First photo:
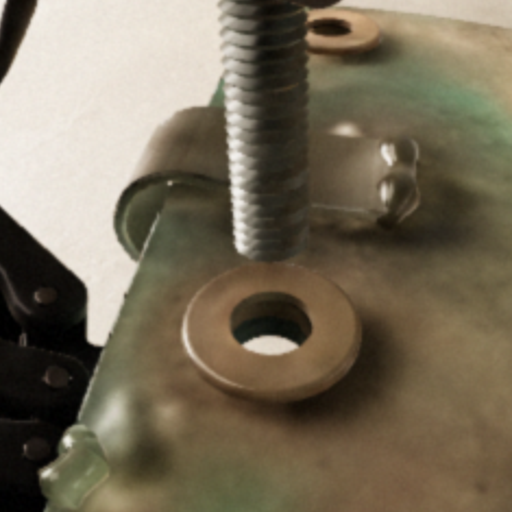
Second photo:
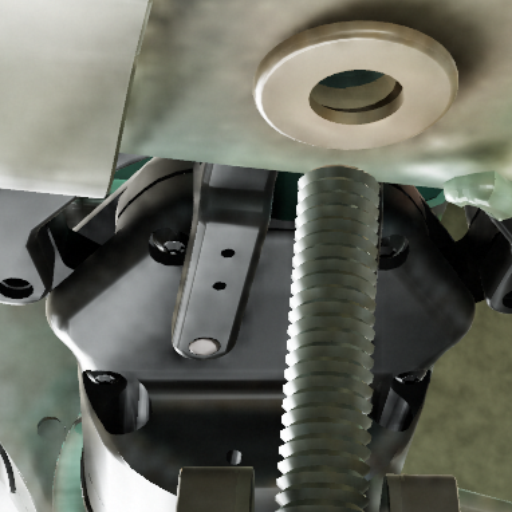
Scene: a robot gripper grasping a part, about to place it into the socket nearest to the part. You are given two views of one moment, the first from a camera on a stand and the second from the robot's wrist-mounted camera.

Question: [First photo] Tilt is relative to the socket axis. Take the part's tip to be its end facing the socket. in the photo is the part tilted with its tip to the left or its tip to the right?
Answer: right

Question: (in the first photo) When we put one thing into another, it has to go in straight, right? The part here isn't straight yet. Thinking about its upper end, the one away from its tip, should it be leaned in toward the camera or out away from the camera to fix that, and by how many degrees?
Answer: In toward the camera, 5.3 degrees.

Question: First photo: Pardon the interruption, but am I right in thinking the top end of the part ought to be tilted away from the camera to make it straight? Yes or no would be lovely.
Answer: No

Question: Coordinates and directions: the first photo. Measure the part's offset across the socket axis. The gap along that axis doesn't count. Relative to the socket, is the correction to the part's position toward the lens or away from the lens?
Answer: Toward the lens

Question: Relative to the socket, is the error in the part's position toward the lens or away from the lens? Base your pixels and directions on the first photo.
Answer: Away from the lens

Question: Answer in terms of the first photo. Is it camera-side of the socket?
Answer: No.
